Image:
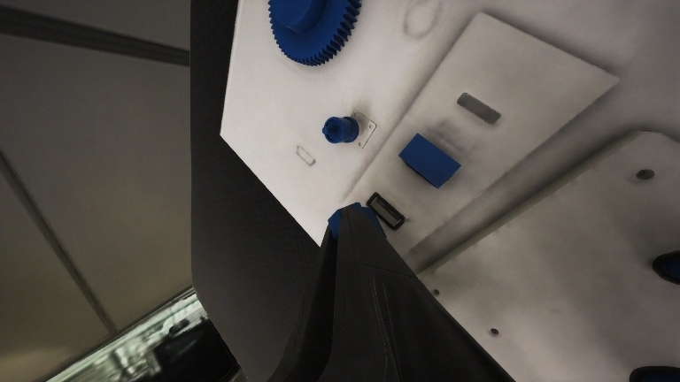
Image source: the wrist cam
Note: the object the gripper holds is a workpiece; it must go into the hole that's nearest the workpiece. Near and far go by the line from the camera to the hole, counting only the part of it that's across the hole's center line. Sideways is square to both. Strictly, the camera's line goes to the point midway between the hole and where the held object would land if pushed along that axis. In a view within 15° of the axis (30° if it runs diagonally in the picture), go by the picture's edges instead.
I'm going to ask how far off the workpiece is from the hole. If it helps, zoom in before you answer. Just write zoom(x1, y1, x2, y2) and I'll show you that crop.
zoom(310, 180, 440, 310)
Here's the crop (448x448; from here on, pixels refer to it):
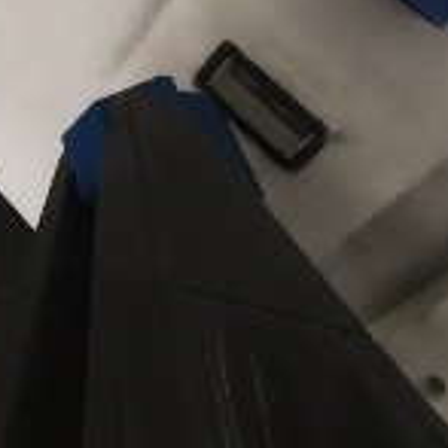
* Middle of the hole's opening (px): (257, 108)
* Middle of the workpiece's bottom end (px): (225, 154)
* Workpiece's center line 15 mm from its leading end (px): (153, 152)
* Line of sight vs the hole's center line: 31°
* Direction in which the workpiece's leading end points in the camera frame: [0.78, 0.12, 0.61]
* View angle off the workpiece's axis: 41°
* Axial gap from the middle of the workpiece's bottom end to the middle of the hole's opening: 15.6 mm
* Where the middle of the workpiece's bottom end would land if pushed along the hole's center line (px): (263, 118)
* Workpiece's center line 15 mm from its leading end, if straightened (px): (179, 198)
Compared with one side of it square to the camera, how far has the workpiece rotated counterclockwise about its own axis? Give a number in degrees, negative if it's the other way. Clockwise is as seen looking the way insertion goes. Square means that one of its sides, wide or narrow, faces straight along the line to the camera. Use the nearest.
+32
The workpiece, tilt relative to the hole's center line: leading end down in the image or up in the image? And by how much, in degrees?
28° down
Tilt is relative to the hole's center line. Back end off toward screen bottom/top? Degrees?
Toward screen top, 28°
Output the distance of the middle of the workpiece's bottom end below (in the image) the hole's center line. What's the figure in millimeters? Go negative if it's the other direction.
+1.8
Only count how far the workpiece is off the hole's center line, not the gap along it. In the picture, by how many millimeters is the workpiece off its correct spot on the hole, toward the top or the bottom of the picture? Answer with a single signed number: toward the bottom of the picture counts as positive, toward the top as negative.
+1.8 mm
